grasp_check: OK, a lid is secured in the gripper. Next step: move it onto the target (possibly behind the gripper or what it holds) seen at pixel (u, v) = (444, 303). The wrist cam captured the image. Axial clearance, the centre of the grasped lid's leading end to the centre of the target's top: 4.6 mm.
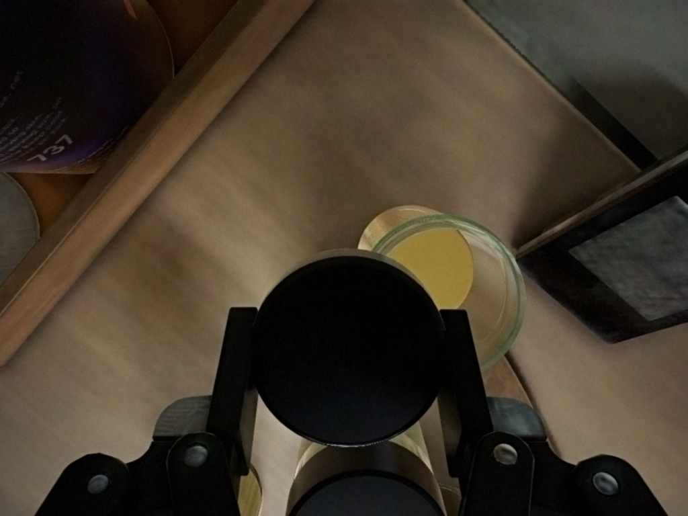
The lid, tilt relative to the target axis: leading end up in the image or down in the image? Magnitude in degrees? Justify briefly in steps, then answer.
Leading end at (348, 341)
10 mm back along its center line: (348, 352)
If it were straight, that would be at (348, 351)
The difference has a component of 0.7 px down in the image
At about 3.81 px/mm, that's 0.7 / 3.81 = 0.2 mm
Its tail end leans asin(0.2 / 10) = 1° that way, so its leading end points up in the image
Answer: up, 1°

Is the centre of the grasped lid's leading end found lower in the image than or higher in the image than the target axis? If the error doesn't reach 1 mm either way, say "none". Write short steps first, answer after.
Leading end at (348, 341), target at (444, 303)
Gap along the axis ≈ 4.6 mm
Pushed straight on, it lands at (348, 336)
Its miss has a component of 33.3 px down in the image
Scale that way ≈ 3.52 px/mm
Offset = 33.3 / 3.52 = 9.5 mm
Answer: lower

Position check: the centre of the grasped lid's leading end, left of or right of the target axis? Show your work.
Leading end at (348, 341), target at (444, 303)
Gap along the axis ≈ 4.6 mm
Pushed straight on, it lands at (348, 336)
Its miss has a component of 95.4 px left
Scale that way ≈ 3.6 px/mm
Offset = 95.4 / 3.6 = 26.5 mm
Answer: left

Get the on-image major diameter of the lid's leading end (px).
187 px

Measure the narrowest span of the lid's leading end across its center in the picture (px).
180 px

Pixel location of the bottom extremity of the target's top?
(442, 384)

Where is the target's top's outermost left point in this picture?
(360, 303)

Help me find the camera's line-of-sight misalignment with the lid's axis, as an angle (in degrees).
17°

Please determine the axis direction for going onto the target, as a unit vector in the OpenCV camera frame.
[0.01, -0.13, 0.99]

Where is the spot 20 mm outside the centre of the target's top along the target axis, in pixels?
(457, 320)
